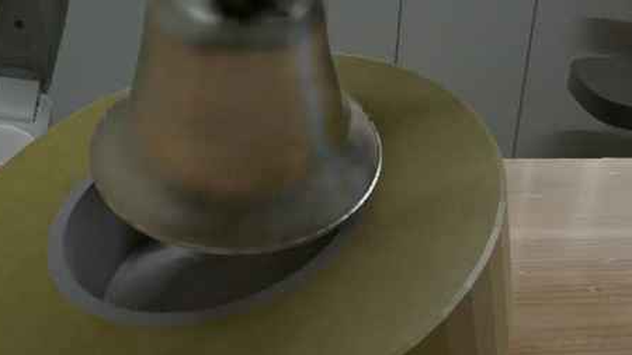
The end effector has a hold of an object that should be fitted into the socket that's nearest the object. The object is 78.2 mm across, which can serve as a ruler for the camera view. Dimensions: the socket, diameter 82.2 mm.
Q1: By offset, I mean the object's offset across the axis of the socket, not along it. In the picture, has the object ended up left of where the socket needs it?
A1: No

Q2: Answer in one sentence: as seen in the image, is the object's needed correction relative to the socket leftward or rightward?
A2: Its needed correction is leftward.

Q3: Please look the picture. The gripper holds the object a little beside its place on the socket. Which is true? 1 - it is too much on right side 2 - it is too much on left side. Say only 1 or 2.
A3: 1

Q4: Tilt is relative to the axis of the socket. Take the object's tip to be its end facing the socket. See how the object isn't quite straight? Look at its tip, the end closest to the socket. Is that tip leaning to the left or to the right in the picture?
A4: Left

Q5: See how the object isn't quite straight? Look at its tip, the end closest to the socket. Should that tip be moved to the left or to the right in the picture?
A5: Right

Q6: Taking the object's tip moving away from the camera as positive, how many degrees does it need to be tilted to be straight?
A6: -9°

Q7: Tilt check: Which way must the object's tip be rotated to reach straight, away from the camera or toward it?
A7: The tip must be rotated 9° toward the camera.

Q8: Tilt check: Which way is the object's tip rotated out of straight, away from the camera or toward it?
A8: The tip is rotated 9° away from the camera.

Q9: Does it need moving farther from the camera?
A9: No.

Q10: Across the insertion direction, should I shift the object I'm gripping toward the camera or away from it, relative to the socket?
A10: I should shift it toward the camera.
